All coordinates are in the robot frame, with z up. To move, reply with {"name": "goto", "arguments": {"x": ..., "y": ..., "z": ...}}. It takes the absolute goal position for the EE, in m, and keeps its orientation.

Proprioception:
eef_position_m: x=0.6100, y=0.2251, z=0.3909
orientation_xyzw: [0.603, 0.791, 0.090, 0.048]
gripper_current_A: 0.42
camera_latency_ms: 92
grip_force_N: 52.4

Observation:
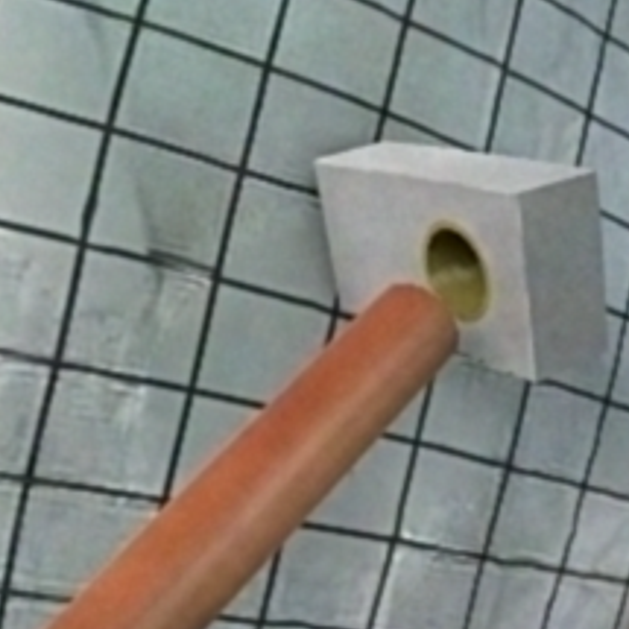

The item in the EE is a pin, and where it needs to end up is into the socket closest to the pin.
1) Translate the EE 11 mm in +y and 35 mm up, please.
{"name": "goto", "arguments": {"x": 0.6100, "y": 0.2361, "z": 0.4259}}
